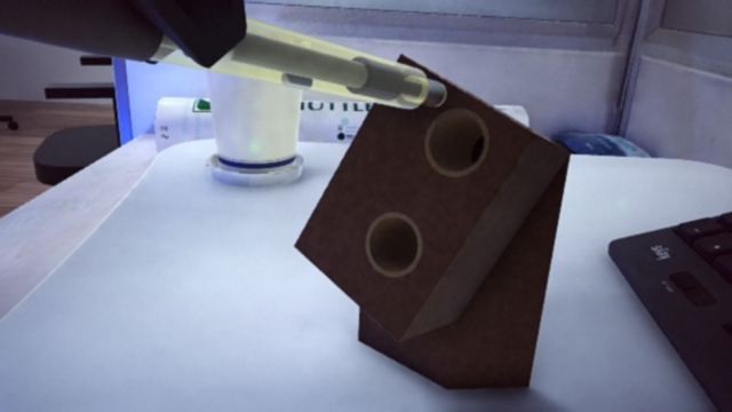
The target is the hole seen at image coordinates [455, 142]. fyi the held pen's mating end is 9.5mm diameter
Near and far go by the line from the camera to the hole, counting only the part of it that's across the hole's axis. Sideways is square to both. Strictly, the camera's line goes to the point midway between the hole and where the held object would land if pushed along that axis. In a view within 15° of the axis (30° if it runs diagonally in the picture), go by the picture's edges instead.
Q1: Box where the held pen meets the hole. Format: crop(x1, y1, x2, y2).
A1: crop(350, 0, 610, 260)
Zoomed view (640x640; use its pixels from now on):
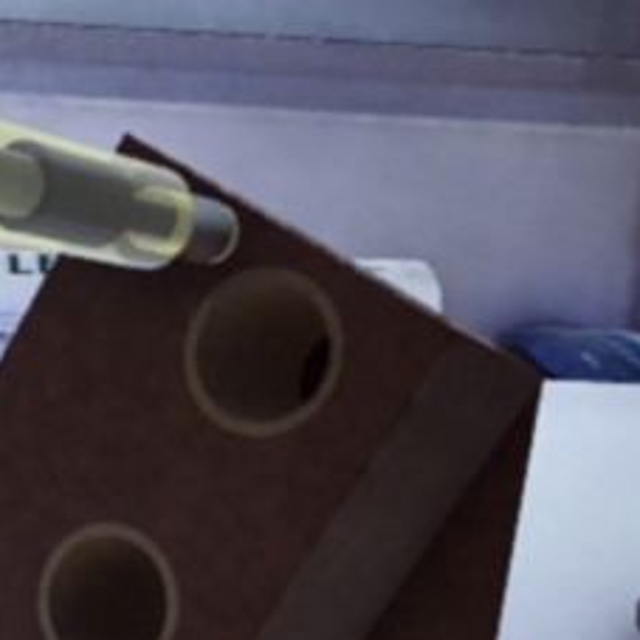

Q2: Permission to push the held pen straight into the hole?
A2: No. Tilt the held pen's rear end 6° up in the image and 4° closer to the camera, pivoting on its leading end. Move the held pen 9 mm down in the image and 9 mm closer to the camera. Then guide it straight in.
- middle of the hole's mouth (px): (260,351)
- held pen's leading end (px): (212,233)
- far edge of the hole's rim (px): (201,326)
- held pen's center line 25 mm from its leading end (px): (63,196)
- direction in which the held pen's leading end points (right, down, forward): [0.62, -0.03, 0.79]
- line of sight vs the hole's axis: 24°
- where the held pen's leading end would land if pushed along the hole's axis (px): (218,236)
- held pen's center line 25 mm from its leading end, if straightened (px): (90,175)
